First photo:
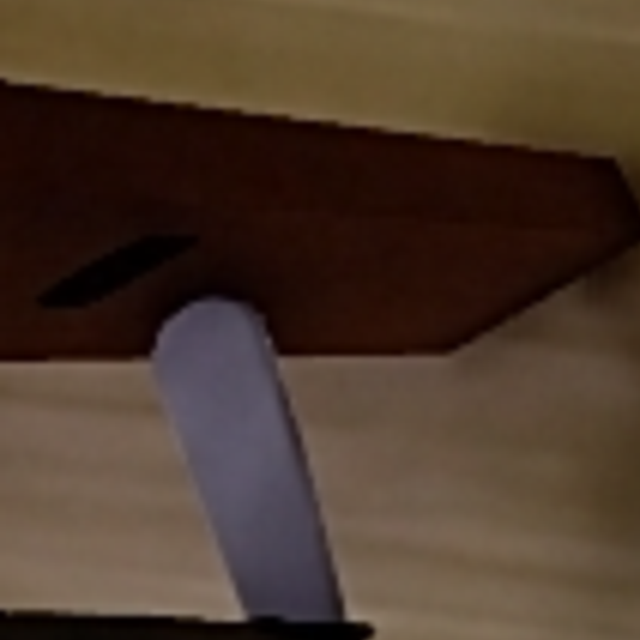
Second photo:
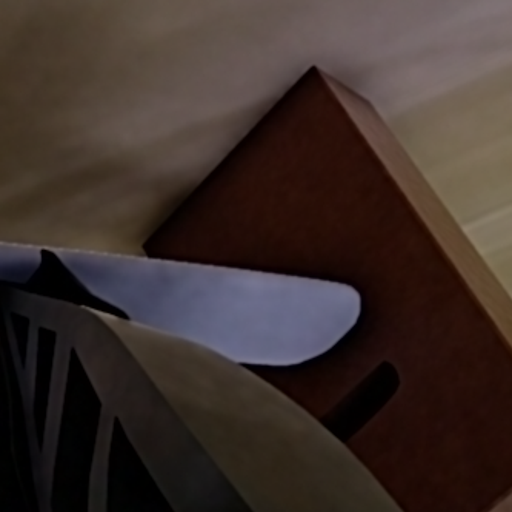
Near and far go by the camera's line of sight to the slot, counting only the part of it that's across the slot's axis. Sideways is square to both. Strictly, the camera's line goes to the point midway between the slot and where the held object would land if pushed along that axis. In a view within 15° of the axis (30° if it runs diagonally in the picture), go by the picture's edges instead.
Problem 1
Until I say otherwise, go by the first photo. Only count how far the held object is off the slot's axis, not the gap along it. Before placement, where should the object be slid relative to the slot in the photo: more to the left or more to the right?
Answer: It should be slid more to the left.
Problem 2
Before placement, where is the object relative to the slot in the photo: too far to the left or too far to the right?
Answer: It's too far to the right.
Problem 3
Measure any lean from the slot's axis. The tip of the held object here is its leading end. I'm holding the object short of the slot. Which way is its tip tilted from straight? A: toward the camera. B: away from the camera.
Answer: B
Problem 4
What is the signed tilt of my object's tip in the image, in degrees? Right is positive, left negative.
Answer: 4.5°
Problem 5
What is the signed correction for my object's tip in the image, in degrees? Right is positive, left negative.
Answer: -4.5°
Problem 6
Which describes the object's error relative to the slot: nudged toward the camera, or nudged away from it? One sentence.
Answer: It's nudged away from the camera.
